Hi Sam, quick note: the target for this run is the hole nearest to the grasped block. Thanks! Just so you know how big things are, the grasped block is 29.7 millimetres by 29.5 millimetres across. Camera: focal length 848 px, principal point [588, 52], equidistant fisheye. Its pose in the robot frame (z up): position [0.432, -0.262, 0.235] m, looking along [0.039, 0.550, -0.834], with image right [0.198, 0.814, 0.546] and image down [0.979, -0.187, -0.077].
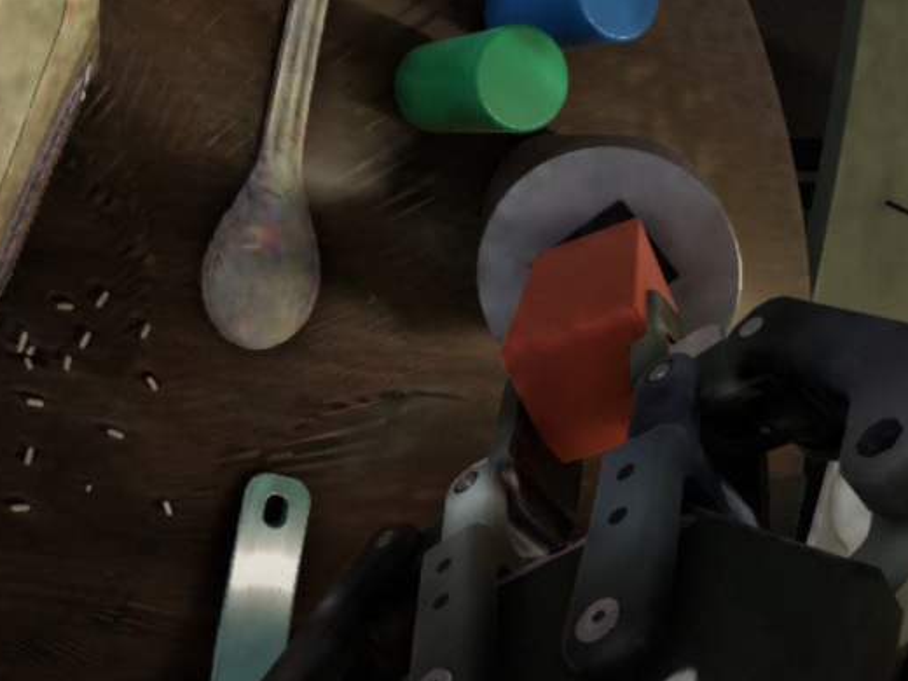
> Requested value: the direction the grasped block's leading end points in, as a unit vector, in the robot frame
[-0.06, 0.62, -0.78]

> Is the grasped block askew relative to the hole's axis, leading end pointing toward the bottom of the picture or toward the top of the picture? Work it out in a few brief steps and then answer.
Leading end at [607, 283]
50 mm back along its center line: [594, 370]
If it were straight, that would be at [594, 342]
The difference has a component of 28.8 px toward the bottom of the picture
At about 4.42 px/mm, that's 28.8 / 4.42 = 6.5 mm
Its tail end leans asin(6.5 / 50) = 7° that way, so its leading end points toward the top of the picture
=> Up

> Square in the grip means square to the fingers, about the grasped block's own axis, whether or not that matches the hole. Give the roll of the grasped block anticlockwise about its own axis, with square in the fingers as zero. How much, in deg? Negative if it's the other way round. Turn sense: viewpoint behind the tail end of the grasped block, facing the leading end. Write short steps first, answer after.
Across its leading end, its midline runs from [556, 300] to [659, 264]
Square in the fingers, that would run from [562, 311] to [652, 253]
So it's rolled about 14° clockwise
=> -14

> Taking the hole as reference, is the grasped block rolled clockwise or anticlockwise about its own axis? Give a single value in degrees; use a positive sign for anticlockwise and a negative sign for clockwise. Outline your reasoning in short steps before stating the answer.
Across its leading end, its midline runs from [556, 300] to [659, 264]
Matched to the hole, that would run from [563, 312] to [652, 252]
So it's rolled about 15° clockwise
=> -15

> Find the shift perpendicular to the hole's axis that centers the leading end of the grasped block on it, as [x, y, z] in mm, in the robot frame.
[0.1, 0.1, 0.1]

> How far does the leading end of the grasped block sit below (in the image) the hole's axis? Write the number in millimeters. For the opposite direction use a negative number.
-0.1

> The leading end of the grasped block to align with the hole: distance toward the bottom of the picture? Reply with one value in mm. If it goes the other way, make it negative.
0.1

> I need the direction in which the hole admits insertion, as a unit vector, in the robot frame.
[0.07, 0.61, -0.79]

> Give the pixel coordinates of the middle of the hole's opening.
[608, 279]

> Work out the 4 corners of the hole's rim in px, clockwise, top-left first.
[525, 265], [620, 197], [691, 291], [596, 357]

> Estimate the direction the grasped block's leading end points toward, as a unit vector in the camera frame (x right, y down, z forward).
[0.07, -0.11, 0.99]

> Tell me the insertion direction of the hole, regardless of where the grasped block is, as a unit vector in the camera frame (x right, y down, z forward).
[0.08, 0.02, 1.00]

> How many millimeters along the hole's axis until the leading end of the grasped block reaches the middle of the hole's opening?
Can't tell exactly when looking along the axis: about 0 to 18 mm. A side view would settle it.

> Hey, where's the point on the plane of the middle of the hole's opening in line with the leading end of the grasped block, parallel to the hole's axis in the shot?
[607, 279]

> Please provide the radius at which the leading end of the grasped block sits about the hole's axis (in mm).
0.1 mm
